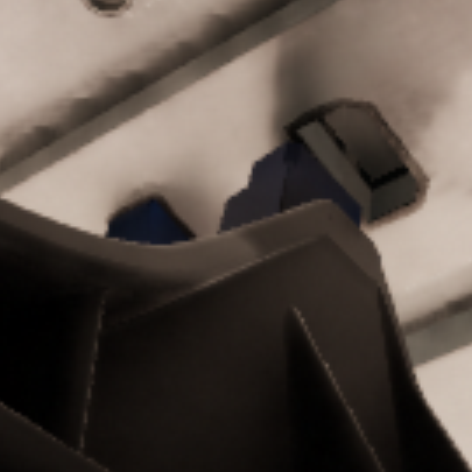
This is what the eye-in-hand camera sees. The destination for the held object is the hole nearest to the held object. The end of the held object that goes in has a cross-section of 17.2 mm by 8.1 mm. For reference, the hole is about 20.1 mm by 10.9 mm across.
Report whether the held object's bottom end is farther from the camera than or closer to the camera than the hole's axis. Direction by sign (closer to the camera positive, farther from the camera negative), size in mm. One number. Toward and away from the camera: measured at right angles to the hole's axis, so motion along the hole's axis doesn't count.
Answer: -3.0
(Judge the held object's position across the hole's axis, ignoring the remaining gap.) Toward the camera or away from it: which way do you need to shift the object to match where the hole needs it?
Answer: Toward
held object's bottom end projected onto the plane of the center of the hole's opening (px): (313,173)
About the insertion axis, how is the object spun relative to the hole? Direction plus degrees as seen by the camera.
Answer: CCW 5°
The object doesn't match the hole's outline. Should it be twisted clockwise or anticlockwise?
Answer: clockwise
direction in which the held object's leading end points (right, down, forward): [0.11, -0.48, 0.87]
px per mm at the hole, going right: 6.7
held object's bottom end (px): (310,189)
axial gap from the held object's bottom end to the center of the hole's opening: 4.0 mm
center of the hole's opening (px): (363,163)
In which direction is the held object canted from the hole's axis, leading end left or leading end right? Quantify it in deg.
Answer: 0°
